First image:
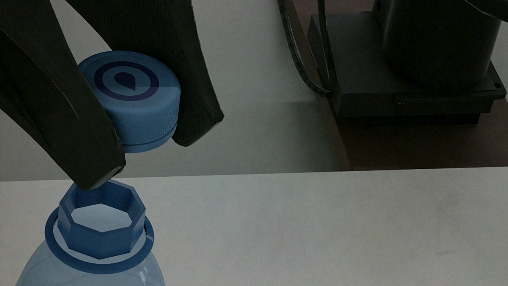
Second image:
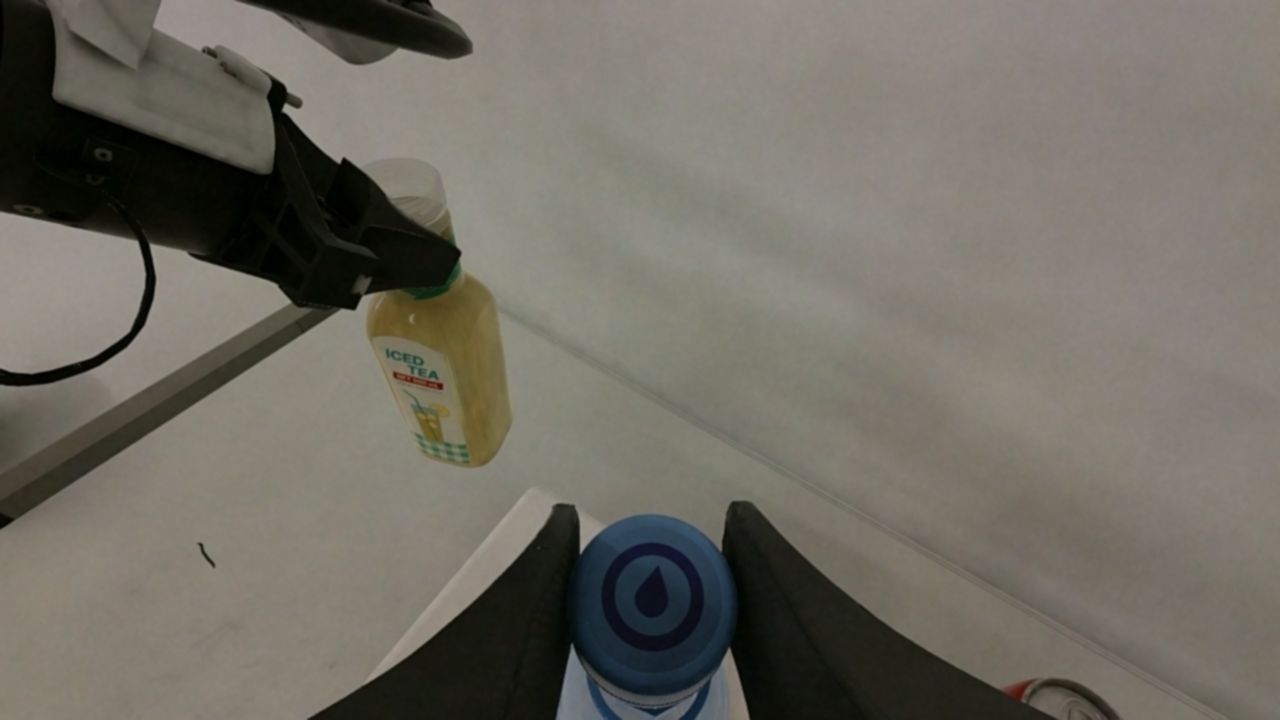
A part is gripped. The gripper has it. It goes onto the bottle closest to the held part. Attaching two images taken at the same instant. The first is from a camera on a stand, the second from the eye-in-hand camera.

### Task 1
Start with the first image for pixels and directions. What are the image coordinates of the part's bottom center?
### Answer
(121, 118)
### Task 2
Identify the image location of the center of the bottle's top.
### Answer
(102, 205)
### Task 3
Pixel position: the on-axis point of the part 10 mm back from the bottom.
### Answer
(125, 90)
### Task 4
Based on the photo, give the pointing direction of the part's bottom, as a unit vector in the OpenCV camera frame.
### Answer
[-0.16, 0.77, 0.62]
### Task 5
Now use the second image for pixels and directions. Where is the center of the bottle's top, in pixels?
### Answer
(652, 654)
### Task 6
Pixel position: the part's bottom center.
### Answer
(649, 613)
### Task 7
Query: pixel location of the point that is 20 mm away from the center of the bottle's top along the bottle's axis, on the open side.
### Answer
(658, 634)
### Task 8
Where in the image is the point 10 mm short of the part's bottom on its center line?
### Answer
(651, 598)
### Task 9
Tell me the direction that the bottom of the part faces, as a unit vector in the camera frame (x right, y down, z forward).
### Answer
[-0.02, 0.63, 0.77]
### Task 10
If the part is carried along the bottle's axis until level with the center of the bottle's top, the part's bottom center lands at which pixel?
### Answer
(640, 650)
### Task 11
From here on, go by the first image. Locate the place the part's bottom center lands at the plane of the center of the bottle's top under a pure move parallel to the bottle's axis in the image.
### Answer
(111, 203)
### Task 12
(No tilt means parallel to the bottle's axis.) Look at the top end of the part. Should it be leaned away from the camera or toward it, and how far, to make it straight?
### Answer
Toward the camera, 2 degrees
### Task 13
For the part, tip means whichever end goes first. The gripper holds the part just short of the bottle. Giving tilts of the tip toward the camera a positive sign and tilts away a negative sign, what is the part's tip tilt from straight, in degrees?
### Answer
+2°
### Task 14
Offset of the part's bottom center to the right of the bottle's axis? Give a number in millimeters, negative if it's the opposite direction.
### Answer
3
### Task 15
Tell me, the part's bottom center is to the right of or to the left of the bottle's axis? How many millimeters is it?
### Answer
3 mm right
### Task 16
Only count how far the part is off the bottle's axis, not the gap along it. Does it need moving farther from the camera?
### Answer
No.
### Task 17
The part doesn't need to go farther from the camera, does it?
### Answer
No, it doesn't.
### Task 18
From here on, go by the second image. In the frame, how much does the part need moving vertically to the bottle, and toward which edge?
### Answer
1 mm, toward the bottom edge
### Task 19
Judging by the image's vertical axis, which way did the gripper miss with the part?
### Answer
Up
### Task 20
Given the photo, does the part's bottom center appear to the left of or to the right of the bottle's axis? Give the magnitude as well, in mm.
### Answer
3 mm left
